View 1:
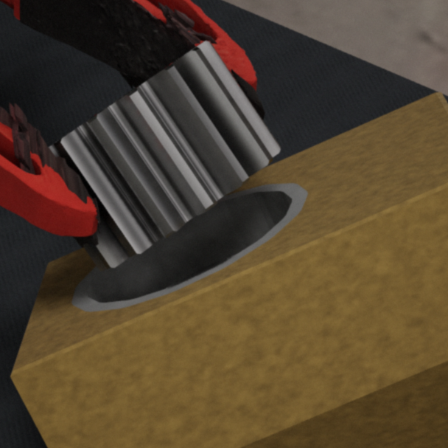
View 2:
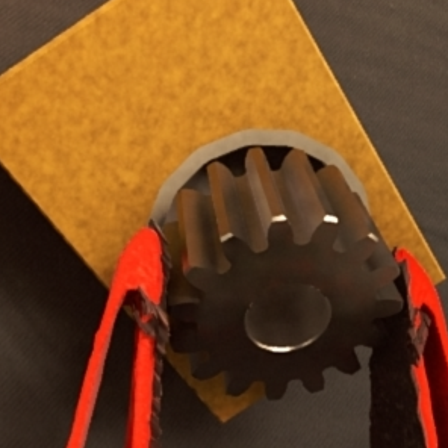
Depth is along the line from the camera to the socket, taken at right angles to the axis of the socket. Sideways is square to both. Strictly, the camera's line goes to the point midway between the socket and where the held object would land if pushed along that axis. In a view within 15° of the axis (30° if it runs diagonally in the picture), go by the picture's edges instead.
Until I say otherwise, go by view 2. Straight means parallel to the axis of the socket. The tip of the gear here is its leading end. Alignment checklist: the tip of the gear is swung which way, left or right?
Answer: right
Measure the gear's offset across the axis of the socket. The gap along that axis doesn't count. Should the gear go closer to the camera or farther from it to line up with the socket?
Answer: Farther
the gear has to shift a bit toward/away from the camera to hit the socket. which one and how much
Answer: away, 3.7 mm
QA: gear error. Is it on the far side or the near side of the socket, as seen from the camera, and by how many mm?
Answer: Near side, 3.7 mm
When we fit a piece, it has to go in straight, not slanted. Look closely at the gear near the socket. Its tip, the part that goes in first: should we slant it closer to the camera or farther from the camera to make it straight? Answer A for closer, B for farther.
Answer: B
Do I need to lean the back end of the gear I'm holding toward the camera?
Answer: Yes.
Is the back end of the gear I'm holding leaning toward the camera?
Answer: No.
